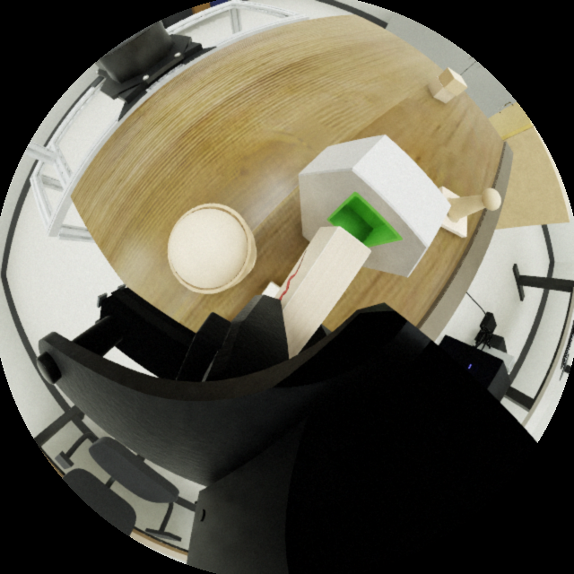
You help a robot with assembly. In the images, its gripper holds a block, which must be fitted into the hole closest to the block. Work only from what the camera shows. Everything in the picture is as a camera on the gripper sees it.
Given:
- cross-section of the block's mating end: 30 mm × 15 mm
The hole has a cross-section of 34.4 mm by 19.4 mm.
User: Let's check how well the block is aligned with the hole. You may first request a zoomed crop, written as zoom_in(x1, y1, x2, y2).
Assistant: zoom_in(250, 170, 480, 400)
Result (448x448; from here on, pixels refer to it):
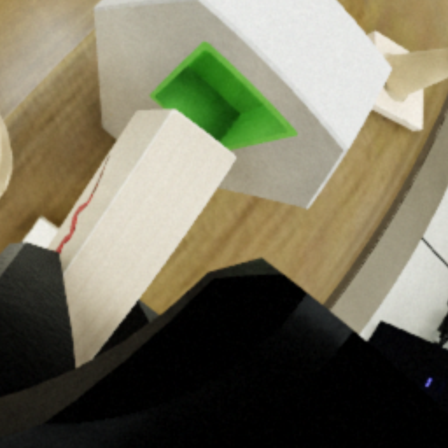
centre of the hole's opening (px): (210, 109)
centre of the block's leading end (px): (181, 128)
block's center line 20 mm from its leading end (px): (128, 207)
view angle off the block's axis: 82°
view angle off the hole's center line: 66°
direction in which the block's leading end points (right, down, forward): [0.54, -0.82, -0.21]
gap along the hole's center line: 5.7 mm
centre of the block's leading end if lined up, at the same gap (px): (194, 130)
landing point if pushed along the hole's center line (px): (196, 109)
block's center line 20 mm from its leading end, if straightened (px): (120, 201)
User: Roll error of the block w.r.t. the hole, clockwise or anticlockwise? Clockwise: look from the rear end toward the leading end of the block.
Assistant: clockwise
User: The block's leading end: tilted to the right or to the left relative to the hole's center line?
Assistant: left
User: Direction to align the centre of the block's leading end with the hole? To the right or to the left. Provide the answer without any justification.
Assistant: right
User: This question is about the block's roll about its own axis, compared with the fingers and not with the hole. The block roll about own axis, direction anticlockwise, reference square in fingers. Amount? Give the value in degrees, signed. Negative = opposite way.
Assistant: 0
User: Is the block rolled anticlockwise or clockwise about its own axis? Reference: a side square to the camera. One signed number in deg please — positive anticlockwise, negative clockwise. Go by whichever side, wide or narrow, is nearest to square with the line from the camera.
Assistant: -16
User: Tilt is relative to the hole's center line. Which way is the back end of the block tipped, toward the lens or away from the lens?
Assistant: Away from the lens
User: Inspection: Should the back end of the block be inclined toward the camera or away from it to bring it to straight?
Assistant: The back end should be inclined 10° toward the camera.
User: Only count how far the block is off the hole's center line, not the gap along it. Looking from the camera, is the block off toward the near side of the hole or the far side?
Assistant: Far side
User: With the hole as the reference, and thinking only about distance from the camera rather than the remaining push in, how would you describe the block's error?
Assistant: Further from the camera than the target
